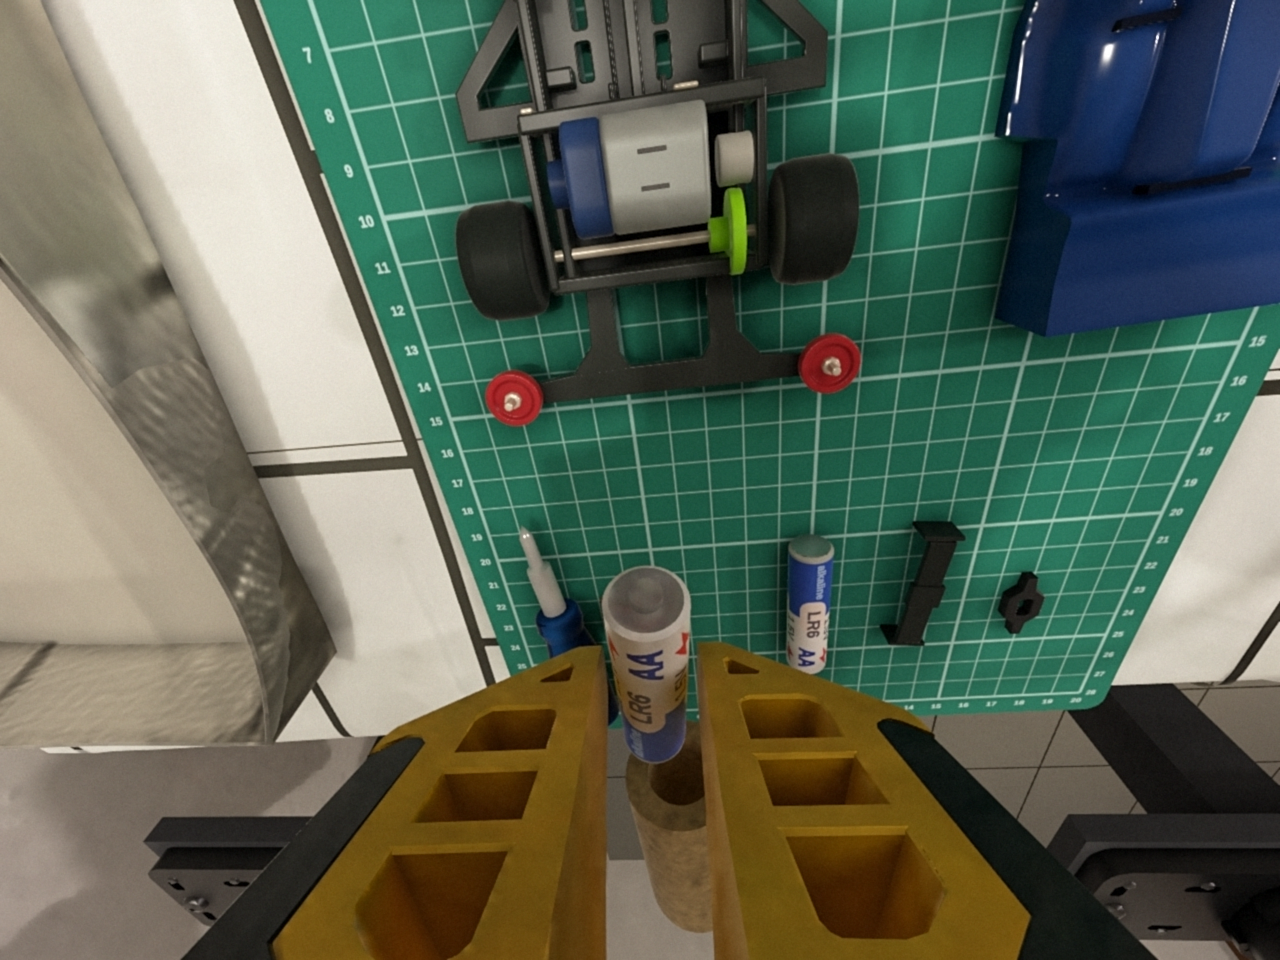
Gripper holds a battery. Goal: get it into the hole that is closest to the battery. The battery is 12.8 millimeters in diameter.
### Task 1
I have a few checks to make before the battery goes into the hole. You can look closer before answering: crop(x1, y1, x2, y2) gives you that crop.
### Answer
crop(430, 500, 790, 860)
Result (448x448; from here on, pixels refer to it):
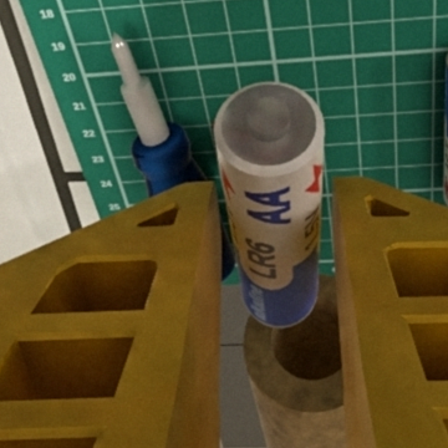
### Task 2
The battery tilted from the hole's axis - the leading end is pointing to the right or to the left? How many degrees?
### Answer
Left, 3.2°
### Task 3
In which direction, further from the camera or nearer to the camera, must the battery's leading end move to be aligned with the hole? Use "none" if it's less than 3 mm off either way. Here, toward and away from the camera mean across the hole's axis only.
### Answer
none
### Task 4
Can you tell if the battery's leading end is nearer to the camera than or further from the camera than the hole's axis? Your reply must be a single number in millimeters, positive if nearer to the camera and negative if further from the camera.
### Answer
0.5
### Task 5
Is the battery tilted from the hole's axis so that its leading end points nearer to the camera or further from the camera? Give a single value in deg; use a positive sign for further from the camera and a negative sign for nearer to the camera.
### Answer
14.1
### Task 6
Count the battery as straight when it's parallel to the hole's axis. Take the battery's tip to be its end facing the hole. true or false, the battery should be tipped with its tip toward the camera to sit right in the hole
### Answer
true
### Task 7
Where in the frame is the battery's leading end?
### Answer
(279, 288)
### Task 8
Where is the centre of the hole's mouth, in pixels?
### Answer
(312, 336)
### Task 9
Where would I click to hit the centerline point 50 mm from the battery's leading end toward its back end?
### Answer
(268, 119)
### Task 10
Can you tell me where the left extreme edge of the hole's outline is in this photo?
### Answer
(271, 344)
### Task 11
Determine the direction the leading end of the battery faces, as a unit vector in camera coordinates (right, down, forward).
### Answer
[0.05, 0.73, 0.68]
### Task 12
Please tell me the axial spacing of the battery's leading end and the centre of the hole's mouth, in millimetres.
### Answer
16.2 mm
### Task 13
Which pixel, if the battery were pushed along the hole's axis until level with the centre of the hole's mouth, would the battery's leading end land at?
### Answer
(290, 343)
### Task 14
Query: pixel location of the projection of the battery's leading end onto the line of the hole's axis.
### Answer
(303, 281)
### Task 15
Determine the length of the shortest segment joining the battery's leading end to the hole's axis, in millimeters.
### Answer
4.1 mm
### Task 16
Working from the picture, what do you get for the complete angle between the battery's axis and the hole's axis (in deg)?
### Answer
14.4°
